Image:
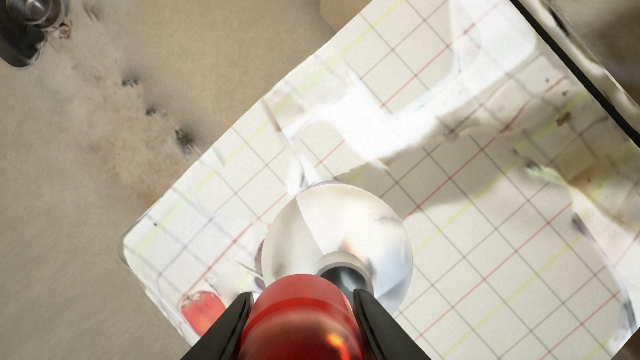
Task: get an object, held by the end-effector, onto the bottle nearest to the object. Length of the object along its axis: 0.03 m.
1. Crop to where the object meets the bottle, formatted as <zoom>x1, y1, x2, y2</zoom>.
<zoom>150, 130, 380, 360</zoom>
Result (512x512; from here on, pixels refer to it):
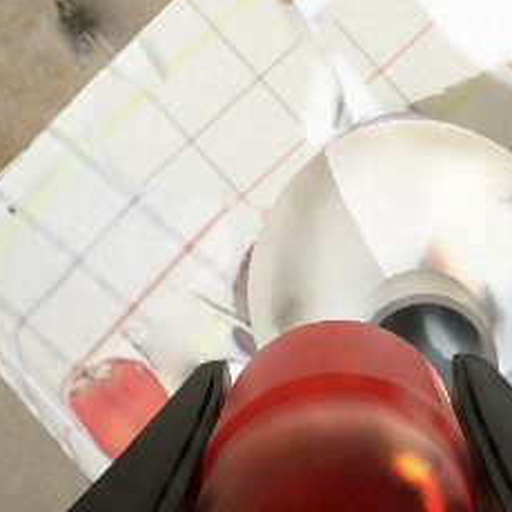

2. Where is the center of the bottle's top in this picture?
[426, 364]

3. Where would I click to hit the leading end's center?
[337, 431]

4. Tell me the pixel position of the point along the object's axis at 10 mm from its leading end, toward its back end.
[337, 467]

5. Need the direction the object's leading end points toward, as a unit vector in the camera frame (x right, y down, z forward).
[-0.05, 0.02, 1.00]

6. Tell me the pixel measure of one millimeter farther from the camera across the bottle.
6.4

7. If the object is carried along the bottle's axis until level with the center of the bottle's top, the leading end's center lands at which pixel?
[348, 359]

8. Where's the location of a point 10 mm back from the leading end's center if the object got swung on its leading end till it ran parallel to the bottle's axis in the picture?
[331, 471]

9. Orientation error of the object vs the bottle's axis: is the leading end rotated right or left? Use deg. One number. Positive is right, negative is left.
-4

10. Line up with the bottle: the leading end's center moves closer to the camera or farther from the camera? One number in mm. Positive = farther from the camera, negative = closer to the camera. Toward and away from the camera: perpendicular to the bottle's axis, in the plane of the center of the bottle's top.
0.6

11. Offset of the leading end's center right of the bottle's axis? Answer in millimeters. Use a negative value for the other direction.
-12.0

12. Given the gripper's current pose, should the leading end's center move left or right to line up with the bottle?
right

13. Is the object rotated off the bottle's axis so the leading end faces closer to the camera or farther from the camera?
farther

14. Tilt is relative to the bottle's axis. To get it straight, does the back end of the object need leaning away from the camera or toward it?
Away from the camera
